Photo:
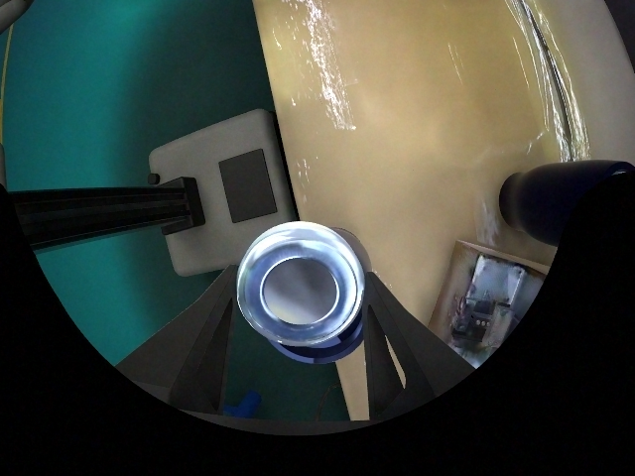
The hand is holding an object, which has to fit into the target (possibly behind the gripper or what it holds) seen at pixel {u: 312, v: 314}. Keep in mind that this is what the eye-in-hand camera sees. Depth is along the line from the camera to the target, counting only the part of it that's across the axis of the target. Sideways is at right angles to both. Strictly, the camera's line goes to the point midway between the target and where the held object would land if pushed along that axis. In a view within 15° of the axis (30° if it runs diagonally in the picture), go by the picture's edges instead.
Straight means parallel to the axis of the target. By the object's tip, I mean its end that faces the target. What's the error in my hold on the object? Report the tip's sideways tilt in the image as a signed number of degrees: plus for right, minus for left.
-13°
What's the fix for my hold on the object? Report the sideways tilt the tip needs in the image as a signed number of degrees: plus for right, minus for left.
13°
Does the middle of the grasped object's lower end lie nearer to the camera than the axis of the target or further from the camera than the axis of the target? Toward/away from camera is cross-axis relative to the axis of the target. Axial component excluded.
Nearer
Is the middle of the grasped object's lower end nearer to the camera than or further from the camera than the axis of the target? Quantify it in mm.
Nearer, 26 mm
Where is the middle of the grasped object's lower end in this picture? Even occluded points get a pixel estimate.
(300, 281)
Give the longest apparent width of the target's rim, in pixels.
101 px
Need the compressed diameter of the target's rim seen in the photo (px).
91 px
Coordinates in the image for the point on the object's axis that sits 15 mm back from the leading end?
(300, 293)
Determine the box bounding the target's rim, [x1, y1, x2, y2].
[263, 265, 363, 357]
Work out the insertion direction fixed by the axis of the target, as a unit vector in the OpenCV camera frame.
[0.13, -0.15, 0.98]
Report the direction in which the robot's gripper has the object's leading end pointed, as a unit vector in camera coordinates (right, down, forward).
[-0.06, -0.25, 0.97]
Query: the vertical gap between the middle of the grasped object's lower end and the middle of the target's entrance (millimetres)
29 mm
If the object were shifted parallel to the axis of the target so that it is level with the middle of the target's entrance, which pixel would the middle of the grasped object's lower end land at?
(309, 267)
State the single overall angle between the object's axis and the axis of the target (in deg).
13°
